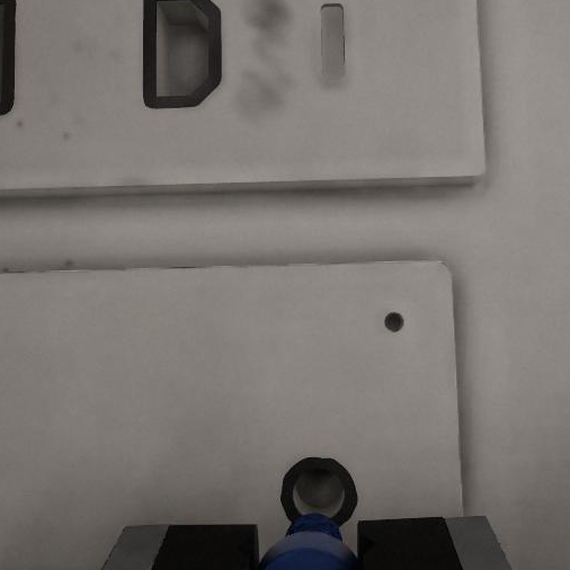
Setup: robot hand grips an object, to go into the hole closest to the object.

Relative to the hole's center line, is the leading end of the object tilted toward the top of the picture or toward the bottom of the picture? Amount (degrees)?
Down, 1 deg
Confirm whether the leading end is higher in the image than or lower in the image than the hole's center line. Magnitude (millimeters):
Lower, 2.2 mm
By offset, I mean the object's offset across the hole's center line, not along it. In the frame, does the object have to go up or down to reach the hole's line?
It has to go up in the frame.
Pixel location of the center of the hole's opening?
(318,495)
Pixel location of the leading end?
(313,542)
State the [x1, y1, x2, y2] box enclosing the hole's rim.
[292, 468, 344, 522]
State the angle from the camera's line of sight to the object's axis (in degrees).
14 deg
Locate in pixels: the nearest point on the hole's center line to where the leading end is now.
(315,526)
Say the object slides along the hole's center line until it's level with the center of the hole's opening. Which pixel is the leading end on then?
(317,508)
